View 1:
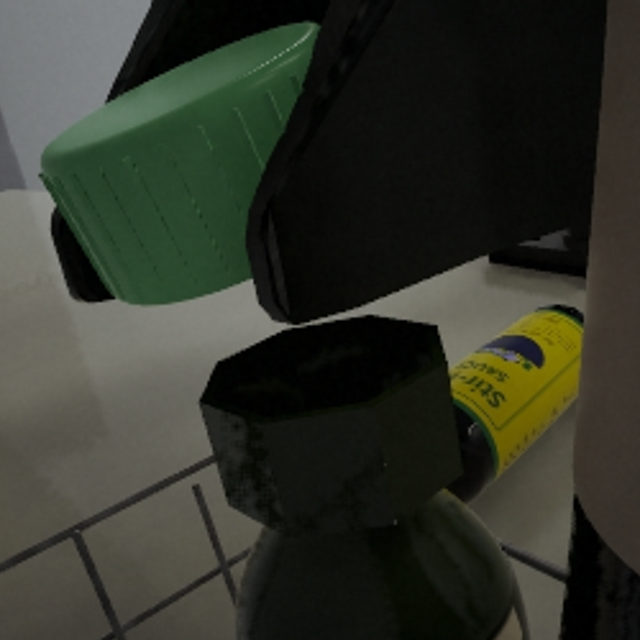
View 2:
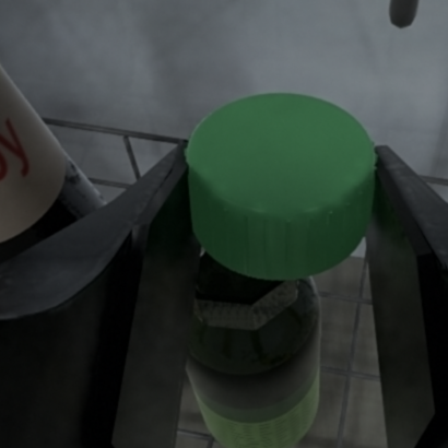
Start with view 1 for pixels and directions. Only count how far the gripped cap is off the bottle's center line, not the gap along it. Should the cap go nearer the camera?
Yes

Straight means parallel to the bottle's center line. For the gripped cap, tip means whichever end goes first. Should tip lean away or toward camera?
toward

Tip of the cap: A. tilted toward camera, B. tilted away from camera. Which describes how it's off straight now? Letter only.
B

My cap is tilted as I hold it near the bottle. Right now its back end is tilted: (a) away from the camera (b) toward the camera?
b

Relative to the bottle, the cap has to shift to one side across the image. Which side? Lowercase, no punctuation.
right

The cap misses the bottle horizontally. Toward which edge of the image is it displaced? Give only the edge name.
left

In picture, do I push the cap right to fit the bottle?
Yes

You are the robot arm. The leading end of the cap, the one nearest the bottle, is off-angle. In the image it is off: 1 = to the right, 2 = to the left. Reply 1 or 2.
1

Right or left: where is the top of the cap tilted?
left

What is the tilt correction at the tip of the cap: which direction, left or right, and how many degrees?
Left, 11°
